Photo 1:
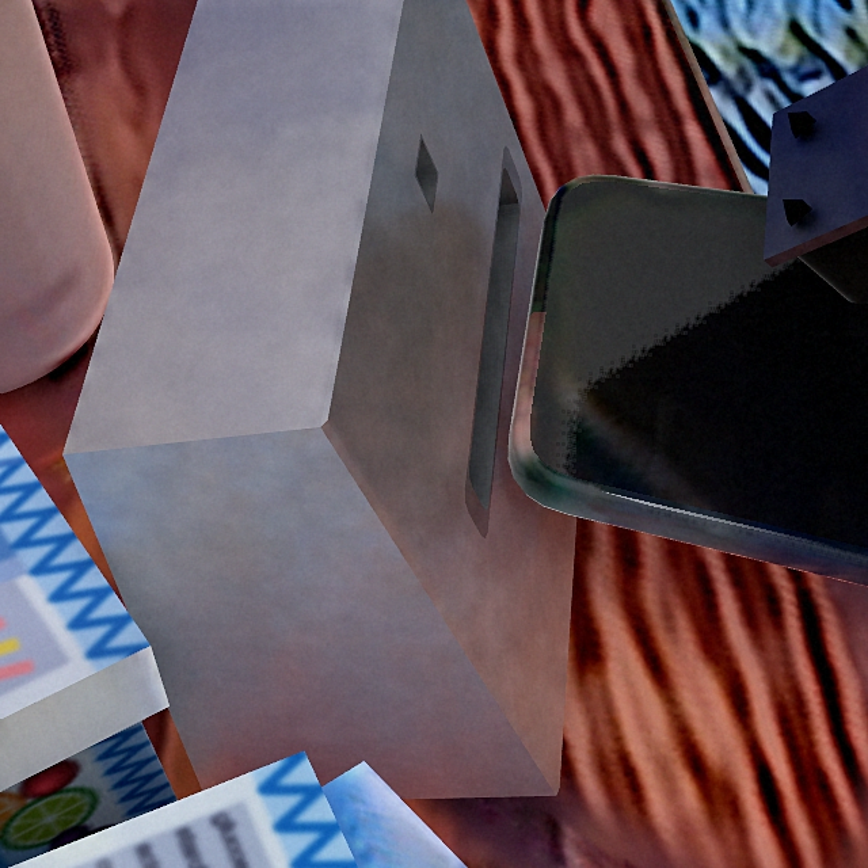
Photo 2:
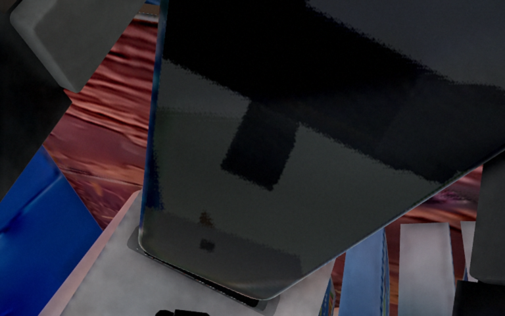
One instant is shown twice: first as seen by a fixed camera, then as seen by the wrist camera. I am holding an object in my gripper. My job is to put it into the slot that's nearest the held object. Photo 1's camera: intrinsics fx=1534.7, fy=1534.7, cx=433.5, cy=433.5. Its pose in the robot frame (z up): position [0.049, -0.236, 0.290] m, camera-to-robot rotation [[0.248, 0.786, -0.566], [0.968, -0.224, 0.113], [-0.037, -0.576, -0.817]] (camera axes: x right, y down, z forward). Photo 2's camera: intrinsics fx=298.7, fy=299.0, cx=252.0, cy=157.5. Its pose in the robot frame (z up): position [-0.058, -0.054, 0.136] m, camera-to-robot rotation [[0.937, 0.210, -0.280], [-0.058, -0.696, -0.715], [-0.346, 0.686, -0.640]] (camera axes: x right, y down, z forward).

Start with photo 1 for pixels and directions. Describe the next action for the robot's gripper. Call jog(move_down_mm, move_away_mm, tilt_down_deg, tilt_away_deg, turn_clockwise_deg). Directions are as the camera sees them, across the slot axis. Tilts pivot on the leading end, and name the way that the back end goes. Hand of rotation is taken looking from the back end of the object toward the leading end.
jog(-0.1, 0.1, -17, -17, 4)
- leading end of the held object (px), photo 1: [526, 324]
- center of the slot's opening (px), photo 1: [496, 328]
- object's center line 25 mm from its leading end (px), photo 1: [674, 351]
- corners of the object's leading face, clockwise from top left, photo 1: [549, 183], [508, 452], [501, 478], [542, 214]
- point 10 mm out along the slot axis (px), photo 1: [553, 321]
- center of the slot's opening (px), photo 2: [204, 270]
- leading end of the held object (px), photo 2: [204, 270]
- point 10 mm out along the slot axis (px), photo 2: [204, 269]
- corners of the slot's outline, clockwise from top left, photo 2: [147, 228], [272, 290], [263, 313], [134, 249]
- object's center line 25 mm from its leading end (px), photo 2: [219, 246]
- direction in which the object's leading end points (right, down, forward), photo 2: [-0.36, 0.64, 0.68]
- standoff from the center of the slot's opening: 5 mm
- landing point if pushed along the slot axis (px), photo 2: [204, 270]
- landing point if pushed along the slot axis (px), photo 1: [496, 328]
